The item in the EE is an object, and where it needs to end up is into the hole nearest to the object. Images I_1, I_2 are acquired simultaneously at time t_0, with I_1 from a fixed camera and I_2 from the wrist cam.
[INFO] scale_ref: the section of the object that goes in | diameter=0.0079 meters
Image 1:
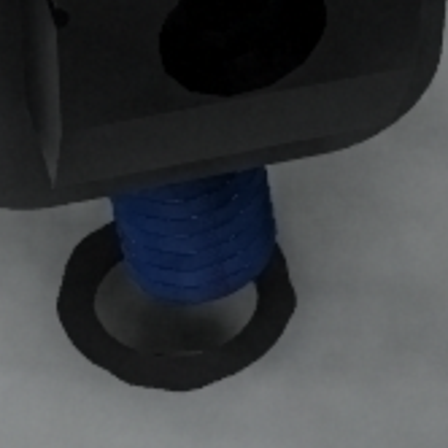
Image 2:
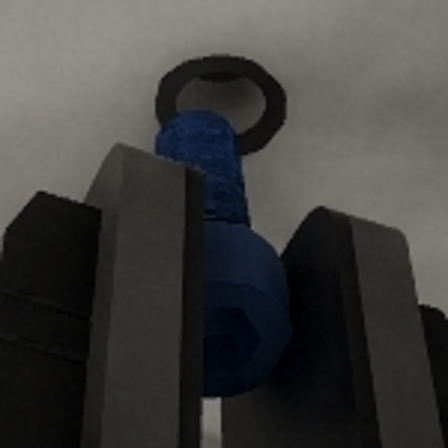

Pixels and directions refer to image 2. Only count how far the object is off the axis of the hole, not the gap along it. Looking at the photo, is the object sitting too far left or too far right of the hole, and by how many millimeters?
Too far left, 2 mm
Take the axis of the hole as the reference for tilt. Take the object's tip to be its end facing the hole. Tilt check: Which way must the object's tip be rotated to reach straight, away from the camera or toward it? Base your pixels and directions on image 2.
The tip must be rotated 5° toward the camera.
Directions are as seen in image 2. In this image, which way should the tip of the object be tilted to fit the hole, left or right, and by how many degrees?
Right, 3 degrees
